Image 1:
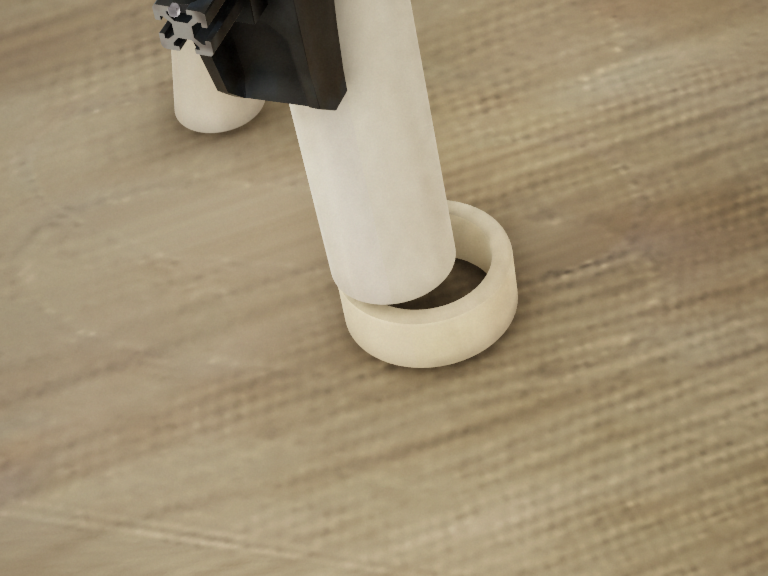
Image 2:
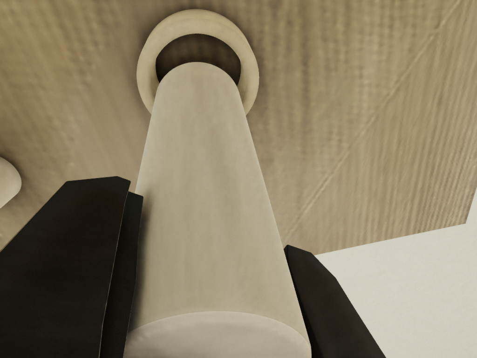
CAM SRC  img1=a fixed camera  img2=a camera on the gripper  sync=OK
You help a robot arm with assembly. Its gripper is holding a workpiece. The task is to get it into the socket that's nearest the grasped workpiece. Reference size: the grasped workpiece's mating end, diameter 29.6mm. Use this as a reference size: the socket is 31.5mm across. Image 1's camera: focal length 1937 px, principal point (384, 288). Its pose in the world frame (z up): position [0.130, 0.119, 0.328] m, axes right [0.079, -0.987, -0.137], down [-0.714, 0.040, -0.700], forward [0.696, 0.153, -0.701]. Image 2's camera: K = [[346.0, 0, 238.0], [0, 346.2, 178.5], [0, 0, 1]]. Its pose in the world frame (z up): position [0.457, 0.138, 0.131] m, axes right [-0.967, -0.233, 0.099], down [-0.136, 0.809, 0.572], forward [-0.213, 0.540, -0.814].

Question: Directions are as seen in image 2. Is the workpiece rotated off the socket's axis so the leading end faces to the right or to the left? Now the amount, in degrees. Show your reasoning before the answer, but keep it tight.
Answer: Leading end at (198, 104)
50 mm back along its center line: (197, 192)
If it were straight, that would be at (199, 189)
The difference has a component of 1.9 px to the left
At about 4.34 px/mm, that's 1.9 / 4.34 = 0.4 mm
Its back end leans asin(0.4 / 50) = 0° that way
Answer: 0°
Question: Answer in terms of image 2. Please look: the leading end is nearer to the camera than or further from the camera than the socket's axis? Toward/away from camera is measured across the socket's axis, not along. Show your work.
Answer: Image 2: leading end at (198, 104), socket at (199, 84)
Image 1: leading end at (393, 259), socket at (423, 257)
Let g be the gap along the axis, d the offset away from image 2's camera, and s the offset to the right in image 2
s ≈ -0.3 mm
In image 2 it looks 6.8 mm out along the axis: 0.34 g + 0.94 d = 6.8
In image 1 it looks 0.7 mm out along the axis: 0.72 g - 0.69 s = 0.7
Solving: g = 0.7 mm, d = 7.0 mm
Answer: further
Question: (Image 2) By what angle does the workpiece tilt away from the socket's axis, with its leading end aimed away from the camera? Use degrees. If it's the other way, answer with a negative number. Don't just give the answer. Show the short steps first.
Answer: If it were straight, the workpiece would be seen about 23° from end-on
It's seen about 24° from end-on
Its back end leans 24 - 23 = 1° further from the camera, so its leading end points nearer to the camera
Answer: -1
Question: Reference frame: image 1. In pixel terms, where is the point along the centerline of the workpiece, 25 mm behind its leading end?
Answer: (376, 180)
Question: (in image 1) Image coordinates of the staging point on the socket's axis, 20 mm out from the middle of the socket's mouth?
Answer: (412, 194)
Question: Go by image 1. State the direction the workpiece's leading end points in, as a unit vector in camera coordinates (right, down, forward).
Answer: [0.15, 0.70, 0.69]
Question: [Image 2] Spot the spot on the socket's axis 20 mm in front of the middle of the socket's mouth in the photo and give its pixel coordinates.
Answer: (199, 108)
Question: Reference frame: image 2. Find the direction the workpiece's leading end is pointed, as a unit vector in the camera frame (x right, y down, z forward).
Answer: [-0.09, -0.59, 0.81]
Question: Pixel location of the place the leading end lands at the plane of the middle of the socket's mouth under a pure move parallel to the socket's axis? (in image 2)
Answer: (198, 103)
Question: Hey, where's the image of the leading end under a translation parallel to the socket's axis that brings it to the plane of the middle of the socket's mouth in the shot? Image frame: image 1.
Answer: (393, 261)
